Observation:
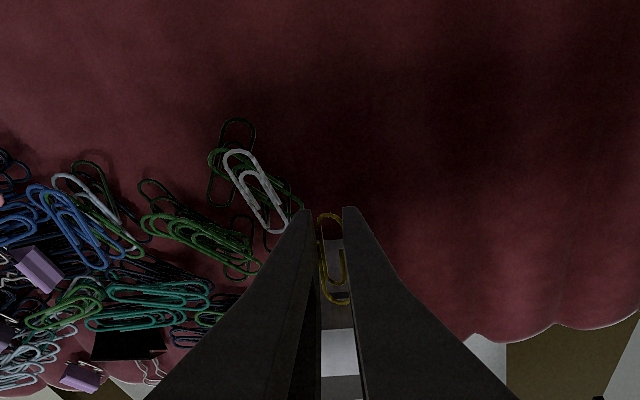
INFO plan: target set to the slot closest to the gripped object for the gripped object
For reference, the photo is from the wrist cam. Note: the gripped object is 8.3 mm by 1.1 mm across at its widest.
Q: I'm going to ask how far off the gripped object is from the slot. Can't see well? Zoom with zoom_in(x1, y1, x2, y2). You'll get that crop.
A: zoom_in(260, 200, 400, 340)
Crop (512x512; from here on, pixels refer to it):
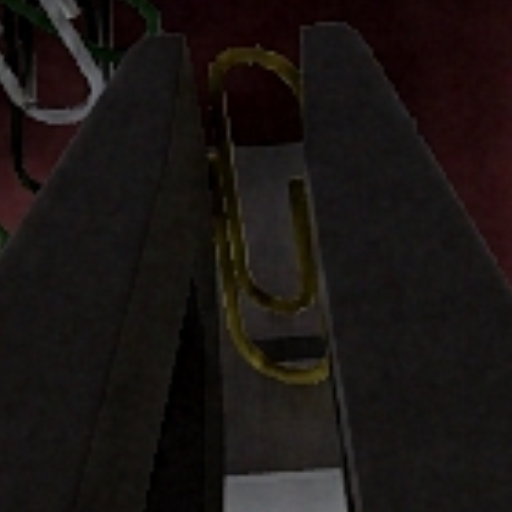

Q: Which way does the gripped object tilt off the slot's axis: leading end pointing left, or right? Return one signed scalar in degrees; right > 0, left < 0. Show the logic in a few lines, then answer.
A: Leading end at [289, 380]
20 mm back along its center line: [261, 165]
If it were straight, that would be at [267, 185]
The difference has a component of 4.3 px left
At about 15.86 px/mm, that's 4.3 / 15.86 = 0.3 mm
Its tail end leans asin(0.3 / 20) = 1° that way, so its leading end points right
Answer: 1

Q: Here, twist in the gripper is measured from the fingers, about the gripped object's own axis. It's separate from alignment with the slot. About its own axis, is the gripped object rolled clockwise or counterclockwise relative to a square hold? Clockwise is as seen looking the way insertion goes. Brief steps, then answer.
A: Across its leading end, its midline runs from [251, 371] to [327, 389]
Square in the fingers, that would run from [248, 383] to [330, 377]
So it's rolled about 22° clockwise
Answer: clockwise

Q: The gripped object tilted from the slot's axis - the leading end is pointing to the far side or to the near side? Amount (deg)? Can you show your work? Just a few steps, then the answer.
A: If it were straight, the gripped object would be seen about 37° from end-on
It's seen about 42° from end-on
Its tail end leans 42 - 37 = 5° to the far side, so its leading end points to the near side
Answer: 5 deg to the near side

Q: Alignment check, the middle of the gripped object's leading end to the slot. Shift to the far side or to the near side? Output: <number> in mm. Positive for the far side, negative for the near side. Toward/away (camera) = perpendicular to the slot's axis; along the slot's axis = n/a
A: 3.2

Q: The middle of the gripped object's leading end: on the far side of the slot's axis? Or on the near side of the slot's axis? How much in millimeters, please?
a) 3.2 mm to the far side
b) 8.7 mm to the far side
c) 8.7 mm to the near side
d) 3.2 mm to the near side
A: d

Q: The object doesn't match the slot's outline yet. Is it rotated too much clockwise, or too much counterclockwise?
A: It's rotated too much clockwise.

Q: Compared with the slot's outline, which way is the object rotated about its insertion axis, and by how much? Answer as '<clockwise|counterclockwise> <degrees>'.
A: clockwise 23

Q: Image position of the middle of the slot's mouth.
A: [312, 347]

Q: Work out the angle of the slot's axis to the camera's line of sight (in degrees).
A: 38

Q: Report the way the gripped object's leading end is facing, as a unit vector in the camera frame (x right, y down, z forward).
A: [0.11, 0.81, 0.57]

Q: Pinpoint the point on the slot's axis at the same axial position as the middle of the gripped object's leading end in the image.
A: [311, 341]

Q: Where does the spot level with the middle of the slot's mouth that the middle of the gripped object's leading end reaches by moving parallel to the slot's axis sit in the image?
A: [289, 386]

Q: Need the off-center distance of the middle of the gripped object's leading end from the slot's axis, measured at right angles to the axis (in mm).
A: 3.7
